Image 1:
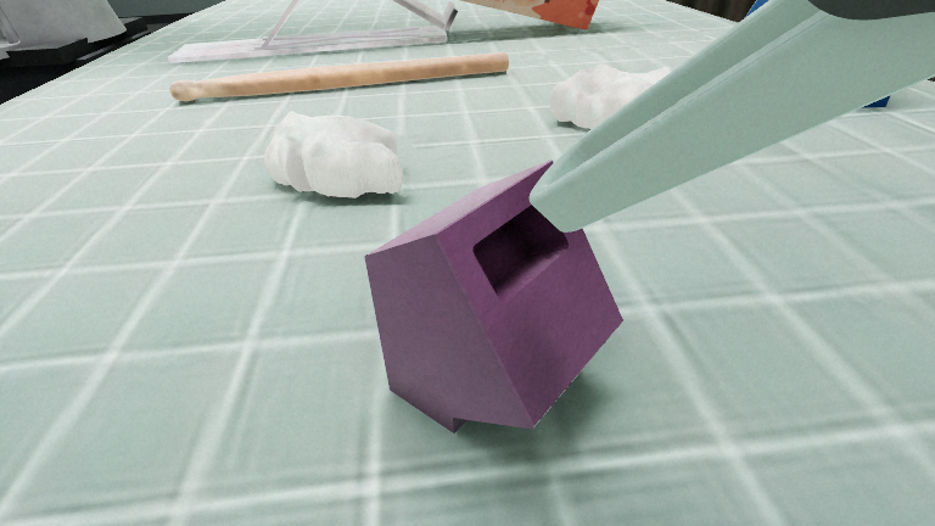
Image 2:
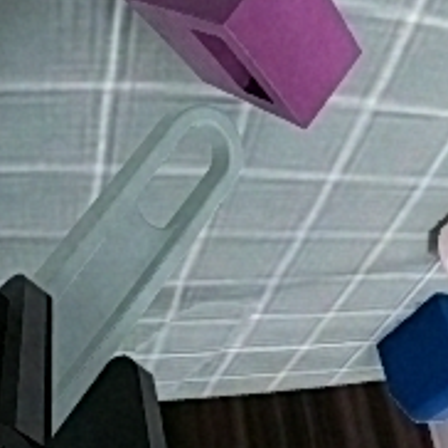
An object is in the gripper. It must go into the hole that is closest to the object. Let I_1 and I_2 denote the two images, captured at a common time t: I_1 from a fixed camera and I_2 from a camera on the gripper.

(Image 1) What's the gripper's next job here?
Tilt the object's rear end 8° toward the bottom of the picture and 11° further from the camera, pivoting on its leading end. Twist it 14° clockwise, as seen from its rear end. Shift the object 8.1 mm toward the bottom of the picture and 2.4 mm further from the camera. Then guide it straight in.
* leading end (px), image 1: (554, 193)
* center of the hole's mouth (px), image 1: (524, 247)
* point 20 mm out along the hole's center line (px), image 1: (610, 227)
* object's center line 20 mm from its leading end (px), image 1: (638, 145)
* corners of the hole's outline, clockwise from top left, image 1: (471, 247), (546, 194), (570, 247), (500, 307)
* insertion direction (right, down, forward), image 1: [-0.63, 0.14, 0.76]
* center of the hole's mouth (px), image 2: (232, 66)
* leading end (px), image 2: (223, 118)
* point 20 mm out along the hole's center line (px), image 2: (180, 134)
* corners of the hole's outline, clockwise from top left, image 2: (186, 26), (221, 38), (276, 106), (242, 90)
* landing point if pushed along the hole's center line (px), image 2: (256, 75)
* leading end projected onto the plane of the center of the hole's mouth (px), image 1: (505, 209)
